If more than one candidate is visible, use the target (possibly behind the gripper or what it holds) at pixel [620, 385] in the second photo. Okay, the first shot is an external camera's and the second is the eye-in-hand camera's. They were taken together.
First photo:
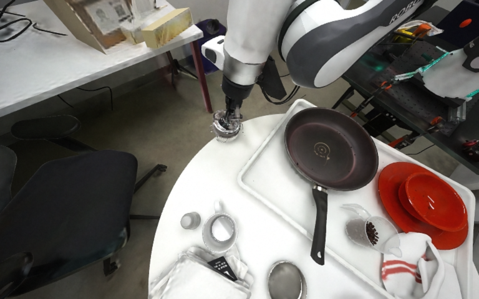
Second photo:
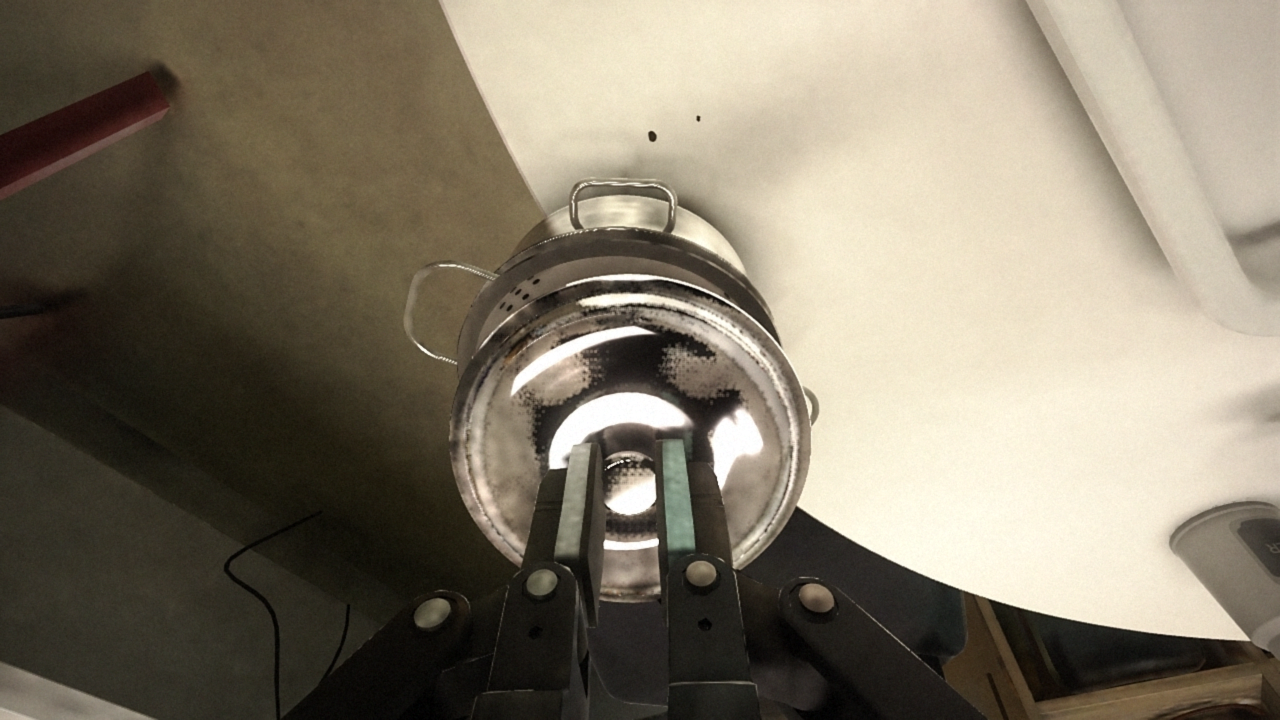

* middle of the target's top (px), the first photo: [226, 125]
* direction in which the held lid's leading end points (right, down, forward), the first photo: [-0.40, 0.41, 0.82]
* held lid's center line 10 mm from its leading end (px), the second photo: [629, 470]
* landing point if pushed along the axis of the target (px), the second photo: [633, 382]
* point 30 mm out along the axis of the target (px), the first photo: [226, 120]

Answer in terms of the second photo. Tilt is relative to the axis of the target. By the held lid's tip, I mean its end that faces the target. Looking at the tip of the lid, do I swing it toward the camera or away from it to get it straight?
Toward

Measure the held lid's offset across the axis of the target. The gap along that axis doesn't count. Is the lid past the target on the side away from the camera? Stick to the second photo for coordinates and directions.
No

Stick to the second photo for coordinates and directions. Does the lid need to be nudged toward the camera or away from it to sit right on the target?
Away from it
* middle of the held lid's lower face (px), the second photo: [630, 452]
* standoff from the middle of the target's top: 29 mm
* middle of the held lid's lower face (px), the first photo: [226, 121]
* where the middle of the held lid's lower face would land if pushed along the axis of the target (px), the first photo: [227, 126]
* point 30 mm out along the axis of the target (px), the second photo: [615, 459]
